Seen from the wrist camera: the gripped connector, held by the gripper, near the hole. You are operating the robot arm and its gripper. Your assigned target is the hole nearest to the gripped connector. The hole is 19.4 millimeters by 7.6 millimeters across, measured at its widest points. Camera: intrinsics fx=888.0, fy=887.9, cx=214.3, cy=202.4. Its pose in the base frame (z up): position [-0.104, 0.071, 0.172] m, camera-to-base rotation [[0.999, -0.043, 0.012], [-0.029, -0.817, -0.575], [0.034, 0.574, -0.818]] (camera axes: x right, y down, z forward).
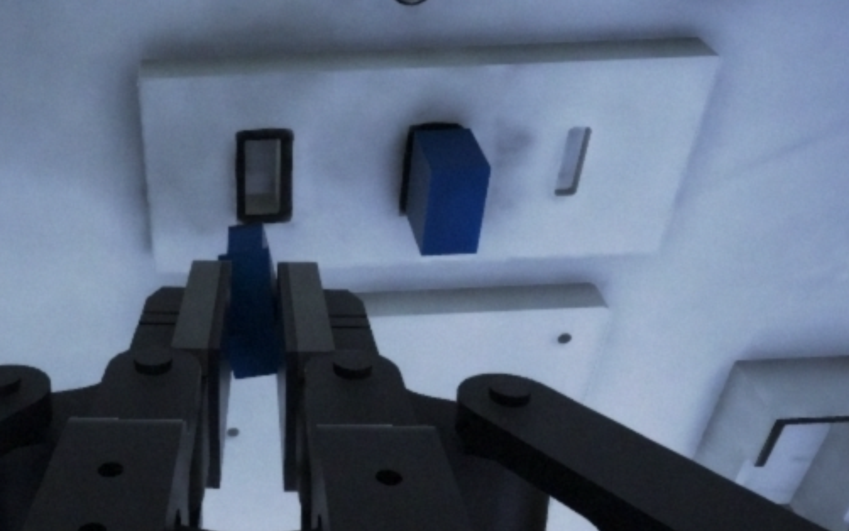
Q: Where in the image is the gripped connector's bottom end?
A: [255, 261]
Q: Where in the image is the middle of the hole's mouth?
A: [262, 179]
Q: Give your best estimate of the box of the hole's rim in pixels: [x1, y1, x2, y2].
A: [244, 138, 281, 216]
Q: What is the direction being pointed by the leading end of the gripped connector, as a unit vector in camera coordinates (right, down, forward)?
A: [0.04, -0.56, 0.83]
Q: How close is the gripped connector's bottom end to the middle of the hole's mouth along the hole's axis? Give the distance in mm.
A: 24 mm
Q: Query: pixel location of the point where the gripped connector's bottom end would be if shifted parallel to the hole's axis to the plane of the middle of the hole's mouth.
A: [247, 191]
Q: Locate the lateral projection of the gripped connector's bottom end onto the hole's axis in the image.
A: [272, 249]
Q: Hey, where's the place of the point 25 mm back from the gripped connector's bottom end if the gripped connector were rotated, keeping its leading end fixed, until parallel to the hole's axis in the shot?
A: [265, 354]
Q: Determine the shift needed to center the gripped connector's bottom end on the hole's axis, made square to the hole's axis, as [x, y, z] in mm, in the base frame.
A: [3.3, 2.9, 0.0]
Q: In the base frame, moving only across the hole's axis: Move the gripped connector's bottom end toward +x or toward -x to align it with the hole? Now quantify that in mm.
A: +x, 3 mm
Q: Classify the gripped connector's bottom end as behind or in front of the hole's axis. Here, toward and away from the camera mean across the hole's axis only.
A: Behind
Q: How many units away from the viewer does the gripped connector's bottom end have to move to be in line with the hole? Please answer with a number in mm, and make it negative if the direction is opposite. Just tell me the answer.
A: -3
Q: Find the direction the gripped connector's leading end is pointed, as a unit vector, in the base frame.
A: [0.08, -0.02, -1.00]
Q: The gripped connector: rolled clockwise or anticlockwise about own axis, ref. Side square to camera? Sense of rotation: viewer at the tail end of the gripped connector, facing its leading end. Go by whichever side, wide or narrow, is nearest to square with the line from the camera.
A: Anticlockwise
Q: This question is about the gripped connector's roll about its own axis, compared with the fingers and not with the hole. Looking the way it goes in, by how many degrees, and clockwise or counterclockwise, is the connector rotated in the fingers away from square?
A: It's rotated 12° counterclockwise away from square.
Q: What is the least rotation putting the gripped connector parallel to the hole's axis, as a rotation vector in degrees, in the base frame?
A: [1, 4, 0]
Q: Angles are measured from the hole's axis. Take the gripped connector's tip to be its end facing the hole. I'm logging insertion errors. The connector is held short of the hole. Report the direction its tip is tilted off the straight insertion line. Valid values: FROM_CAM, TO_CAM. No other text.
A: FROM_CAM
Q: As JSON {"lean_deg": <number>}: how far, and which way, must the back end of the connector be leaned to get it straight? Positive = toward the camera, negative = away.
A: {"lean_deg": -2}
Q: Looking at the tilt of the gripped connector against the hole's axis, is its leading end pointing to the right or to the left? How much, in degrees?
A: Right, 4°
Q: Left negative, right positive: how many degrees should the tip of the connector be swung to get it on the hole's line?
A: -4°
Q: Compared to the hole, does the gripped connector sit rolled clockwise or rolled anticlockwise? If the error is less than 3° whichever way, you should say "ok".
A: Anticlockwise
